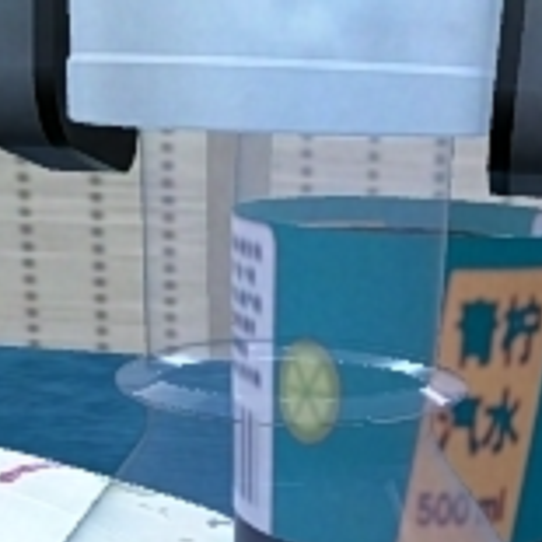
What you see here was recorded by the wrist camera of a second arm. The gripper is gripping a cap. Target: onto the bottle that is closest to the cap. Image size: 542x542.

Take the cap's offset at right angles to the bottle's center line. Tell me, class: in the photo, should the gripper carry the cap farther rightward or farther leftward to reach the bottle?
It should carry it farther rightward.
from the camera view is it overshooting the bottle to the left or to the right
to the left
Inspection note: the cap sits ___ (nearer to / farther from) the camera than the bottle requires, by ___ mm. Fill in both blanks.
Nearer to, 2.2 mm
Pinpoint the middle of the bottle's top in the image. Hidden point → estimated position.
[293, 364]
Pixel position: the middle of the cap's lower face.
[286, 127]
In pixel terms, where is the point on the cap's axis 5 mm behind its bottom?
[287, 56]
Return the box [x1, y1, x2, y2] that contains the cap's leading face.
[70, 118, 499, 138]
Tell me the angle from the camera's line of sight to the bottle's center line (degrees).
78
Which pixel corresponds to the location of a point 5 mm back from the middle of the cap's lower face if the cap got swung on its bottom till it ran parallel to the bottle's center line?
[287, 56]
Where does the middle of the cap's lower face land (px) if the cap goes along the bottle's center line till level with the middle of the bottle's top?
[281, 370]
